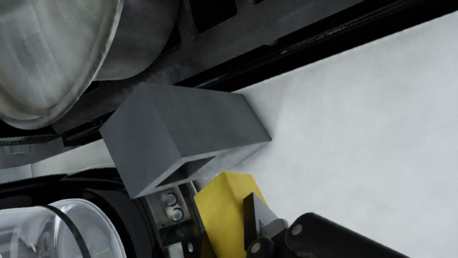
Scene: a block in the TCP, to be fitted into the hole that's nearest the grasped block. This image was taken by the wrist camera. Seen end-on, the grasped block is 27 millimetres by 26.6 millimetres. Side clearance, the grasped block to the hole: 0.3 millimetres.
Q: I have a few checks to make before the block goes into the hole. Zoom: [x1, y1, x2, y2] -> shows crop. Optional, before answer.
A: [110, 78, 290, 258]
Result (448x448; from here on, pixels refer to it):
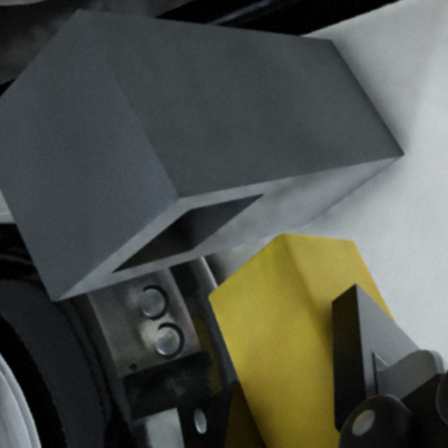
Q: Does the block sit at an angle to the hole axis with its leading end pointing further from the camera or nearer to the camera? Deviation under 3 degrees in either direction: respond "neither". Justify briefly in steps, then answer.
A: If it were straight, the block would be seen about 83° from end-on
It's seen about 68° from end-on
Its back end leans 83 - 68 = 15° nearer to the camera, so its leading end points further from the camera
So: Further
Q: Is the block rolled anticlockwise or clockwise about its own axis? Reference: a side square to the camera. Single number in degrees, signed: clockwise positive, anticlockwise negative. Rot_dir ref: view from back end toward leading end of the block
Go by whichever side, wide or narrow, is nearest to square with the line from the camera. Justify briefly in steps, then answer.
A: Across its leading end, its midline runs from (246, 295) to (319, 234)
Square to the camera, that would run from (229, 289) to (332, 242)
So it's rolled about 36° anticlockwise
So: -36
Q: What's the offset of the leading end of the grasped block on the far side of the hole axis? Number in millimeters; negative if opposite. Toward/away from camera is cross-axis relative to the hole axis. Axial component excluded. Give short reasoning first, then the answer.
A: Leading end at (281, 265), hole at (190, 232)
Gap along the axis ≈ 15.4 mm
Pushed straight in, it lands at (250, 209)
Its miss has a component of 9.6 px further from the camera
Scale that way ≈ 0.89 px/mm
Offset = 9.6 / 0.89 = 10.8 mm
So: 10.8
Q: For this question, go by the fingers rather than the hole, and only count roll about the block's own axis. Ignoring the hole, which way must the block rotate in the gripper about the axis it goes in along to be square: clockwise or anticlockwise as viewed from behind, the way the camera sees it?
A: clockwise
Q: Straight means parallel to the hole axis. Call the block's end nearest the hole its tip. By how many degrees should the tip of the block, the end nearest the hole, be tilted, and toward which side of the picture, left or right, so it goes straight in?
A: 6° to the left
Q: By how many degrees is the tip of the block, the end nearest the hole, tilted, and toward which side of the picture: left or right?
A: 6° to the right
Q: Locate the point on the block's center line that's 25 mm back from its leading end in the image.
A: (325, 364)
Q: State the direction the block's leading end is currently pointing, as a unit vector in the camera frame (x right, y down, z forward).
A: [-0.39, -0.76, 0.52]
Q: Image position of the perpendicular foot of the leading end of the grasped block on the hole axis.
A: (222, 293)
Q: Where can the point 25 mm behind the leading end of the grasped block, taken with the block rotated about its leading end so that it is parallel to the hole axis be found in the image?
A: (336, 362)
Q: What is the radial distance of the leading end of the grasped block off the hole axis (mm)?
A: 18.1 mm
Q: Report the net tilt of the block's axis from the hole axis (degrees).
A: 16 degrees
